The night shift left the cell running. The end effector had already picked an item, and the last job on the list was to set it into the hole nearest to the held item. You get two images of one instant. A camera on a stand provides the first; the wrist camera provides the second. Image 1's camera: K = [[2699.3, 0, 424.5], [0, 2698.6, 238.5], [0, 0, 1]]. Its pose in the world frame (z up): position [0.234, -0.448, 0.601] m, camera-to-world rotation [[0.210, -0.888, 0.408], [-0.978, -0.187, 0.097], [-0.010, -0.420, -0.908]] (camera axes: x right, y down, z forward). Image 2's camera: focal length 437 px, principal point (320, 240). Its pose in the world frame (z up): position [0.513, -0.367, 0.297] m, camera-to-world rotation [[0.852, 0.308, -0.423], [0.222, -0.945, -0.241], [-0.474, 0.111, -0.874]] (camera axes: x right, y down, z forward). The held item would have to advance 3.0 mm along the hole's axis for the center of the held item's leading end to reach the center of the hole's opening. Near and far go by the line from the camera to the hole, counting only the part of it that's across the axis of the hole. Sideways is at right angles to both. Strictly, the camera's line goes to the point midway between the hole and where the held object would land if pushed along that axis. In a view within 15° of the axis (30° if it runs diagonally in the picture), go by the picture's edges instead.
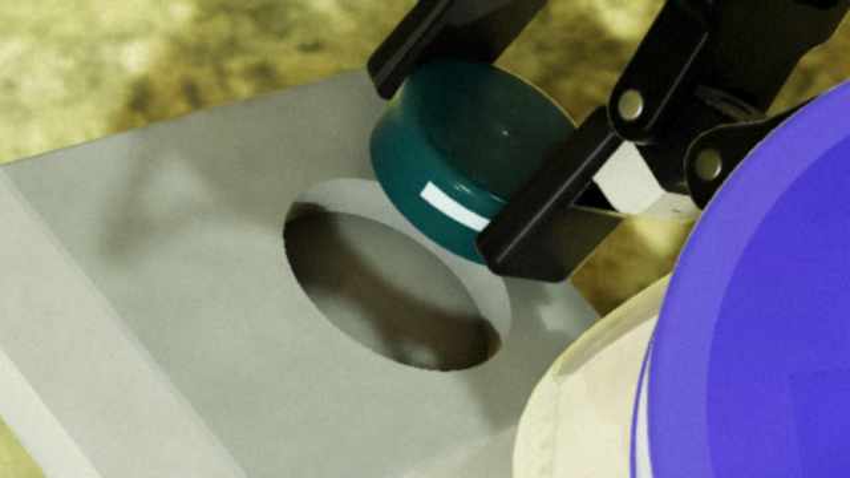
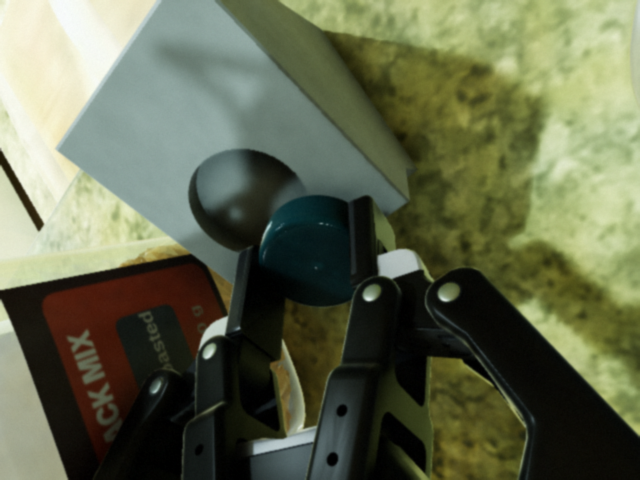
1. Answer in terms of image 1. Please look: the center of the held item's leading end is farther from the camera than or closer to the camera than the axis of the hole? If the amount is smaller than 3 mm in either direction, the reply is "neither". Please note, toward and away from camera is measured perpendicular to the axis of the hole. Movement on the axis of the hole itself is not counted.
Farther
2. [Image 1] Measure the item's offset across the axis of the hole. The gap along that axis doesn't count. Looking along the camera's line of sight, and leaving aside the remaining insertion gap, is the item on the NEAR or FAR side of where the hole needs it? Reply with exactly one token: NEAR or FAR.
FAR
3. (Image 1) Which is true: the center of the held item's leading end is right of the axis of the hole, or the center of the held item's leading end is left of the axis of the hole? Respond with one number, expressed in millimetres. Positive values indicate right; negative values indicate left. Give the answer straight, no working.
1.4
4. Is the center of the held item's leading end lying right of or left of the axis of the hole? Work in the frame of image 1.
Right
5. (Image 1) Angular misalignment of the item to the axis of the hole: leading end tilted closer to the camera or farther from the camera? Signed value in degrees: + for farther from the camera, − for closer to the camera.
-1
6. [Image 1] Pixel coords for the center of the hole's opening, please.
(398, 272)
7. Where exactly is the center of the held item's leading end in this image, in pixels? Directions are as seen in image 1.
(466, 186)
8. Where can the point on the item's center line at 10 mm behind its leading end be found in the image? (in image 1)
(493, 149)
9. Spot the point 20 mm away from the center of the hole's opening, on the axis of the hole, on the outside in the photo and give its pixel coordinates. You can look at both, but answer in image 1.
(450, 195)
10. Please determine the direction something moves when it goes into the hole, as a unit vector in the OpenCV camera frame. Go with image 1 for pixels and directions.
[-0.45, 0.66, 0.60]
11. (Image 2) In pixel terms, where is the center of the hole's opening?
(249, 206)
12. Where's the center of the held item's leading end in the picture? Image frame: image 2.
(320, 242)
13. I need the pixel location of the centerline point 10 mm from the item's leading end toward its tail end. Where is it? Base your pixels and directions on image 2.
(317, 259)
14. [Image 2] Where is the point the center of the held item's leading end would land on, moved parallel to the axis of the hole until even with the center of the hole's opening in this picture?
(321, 237)
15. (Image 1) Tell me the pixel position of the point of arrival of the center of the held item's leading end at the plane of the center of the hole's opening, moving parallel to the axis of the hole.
(458, 197)
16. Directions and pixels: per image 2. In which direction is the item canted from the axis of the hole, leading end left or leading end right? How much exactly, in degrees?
Left, 1°
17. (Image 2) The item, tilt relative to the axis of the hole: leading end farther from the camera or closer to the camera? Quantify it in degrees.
Closer, 1°
